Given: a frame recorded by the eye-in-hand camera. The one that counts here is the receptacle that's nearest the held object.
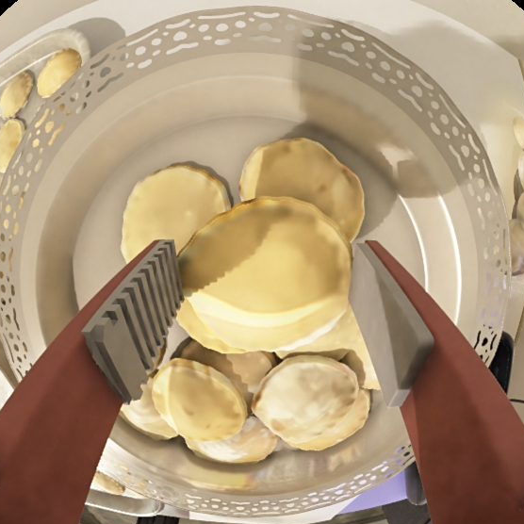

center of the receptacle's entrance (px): [246, 322]
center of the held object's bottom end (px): [263, 281]
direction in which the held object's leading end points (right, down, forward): [0.03, -0.39, 0.92]
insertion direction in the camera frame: [-0.04, -0.31, 0.95]
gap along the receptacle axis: 20 mm
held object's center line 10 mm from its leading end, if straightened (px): [265, 289]
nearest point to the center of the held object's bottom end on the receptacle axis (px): [244, 346]
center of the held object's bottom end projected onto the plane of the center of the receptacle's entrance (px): [262, 268]

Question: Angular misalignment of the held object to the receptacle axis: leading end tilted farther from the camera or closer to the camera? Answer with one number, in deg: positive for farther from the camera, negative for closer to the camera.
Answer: -5

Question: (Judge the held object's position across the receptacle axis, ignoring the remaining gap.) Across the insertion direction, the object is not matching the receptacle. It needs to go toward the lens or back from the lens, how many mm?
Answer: Back from the lens, 22 mm.
